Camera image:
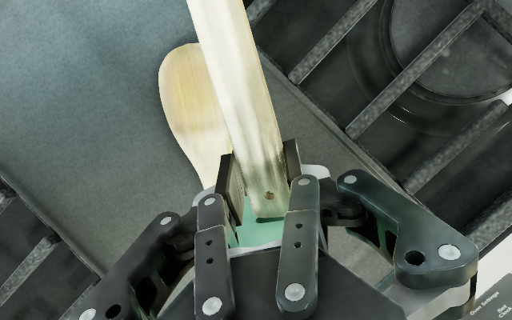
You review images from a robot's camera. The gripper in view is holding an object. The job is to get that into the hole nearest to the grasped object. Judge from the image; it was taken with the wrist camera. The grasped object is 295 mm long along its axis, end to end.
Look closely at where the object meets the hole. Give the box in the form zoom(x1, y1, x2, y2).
zoom(170, 20, 380, 230)
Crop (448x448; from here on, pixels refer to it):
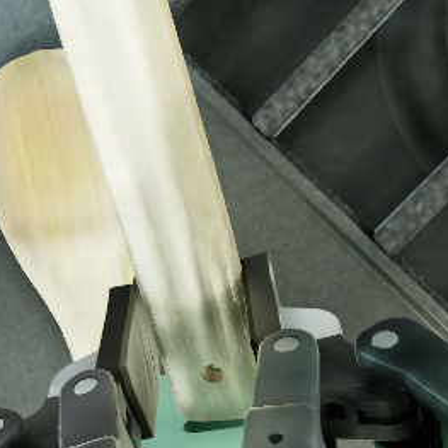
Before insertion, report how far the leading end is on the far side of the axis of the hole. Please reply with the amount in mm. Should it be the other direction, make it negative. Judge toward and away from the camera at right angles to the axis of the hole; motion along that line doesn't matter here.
1.5
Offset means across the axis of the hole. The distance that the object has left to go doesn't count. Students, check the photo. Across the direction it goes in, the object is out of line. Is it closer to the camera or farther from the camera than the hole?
Farther
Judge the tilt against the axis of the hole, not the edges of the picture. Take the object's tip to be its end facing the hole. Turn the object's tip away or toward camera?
toward
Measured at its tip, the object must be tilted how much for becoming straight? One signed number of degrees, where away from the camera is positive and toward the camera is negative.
-14°
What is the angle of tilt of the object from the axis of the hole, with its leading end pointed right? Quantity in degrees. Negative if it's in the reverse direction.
-1
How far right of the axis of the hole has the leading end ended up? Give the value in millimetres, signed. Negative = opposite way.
-0.2
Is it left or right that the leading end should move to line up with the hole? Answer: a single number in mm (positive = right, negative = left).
0.2
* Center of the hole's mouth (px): (229, 420)
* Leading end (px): (226, 412)
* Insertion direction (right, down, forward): [0.29, 0.87, 0.40]
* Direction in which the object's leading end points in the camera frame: [0.24, 0.76, 0.61]
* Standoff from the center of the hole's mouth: 1.8 mm
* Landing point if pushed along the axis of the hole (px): (228, 417)
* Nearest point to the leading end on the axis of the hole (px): (227, 415)
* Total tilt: 14°
